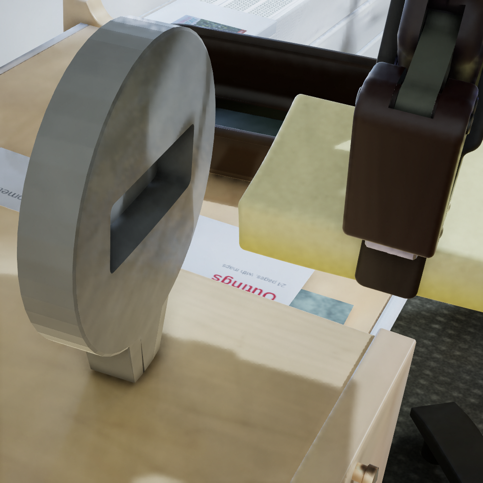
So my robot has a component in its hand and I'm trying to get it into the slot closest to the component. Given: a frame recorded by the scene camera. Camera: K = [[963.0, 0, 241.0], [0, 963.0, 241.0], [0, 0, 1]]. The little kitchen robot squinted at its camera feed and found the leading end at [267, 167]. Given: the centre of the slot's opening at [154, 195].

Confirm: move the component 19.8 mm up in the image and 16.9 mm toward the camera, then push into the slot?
Not yet. That move goes the wrong way. Turn the component 13° clockwise, as seen from its back end. Move the component 19.8 mm down in the image and 16.9 mm toward the camera. Then slide it straight in.
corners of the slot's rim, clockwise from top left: [194, 121], [190, 184], [109, 278], [110, 207]
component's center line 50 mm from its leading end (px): [399, 198]
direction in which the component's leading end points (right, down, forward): [-0.94, -0.24, 0.26]
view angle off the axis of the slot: 70°
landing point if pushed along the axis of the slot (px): [182, 146]
